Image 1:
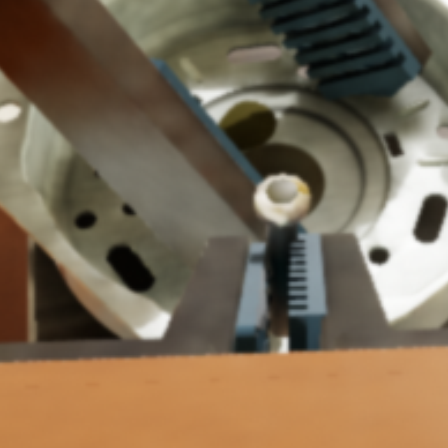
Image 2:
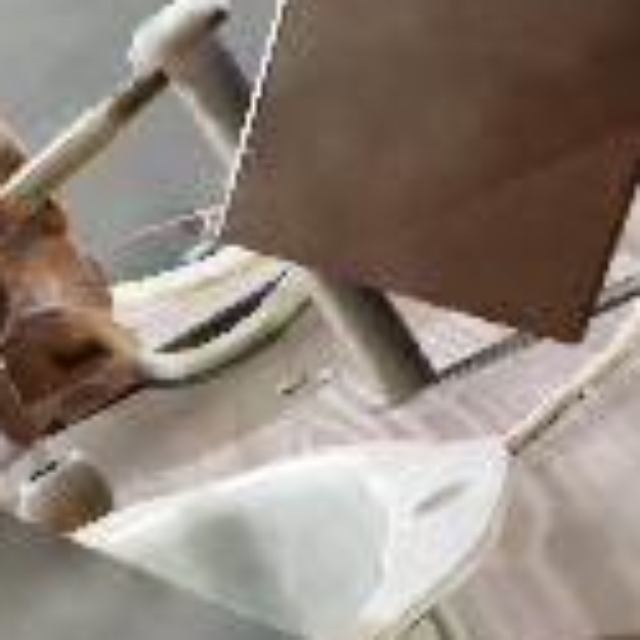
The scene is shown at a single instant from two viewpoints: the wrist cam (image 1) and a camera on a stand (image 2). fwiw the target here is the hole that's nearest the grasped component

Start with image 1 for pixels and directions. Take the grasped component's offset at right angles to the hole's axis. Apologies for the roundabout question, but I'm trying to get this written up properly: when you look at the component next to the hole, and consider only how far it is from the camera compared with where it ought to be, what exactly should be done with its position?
Move it farther from the camera
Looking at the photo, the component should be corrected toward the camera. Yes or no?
No
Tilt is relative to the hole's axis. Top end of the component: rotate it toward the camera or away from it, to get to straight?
Toward
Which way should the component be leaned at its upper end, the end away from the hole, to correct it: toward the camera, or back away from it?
Toward the camera
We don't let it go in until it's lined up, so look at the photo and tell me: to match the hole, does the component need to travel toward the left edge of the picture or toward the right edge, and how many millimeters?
Toward the left edge, 3 mm
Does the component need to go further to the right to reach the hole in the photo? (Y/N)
N
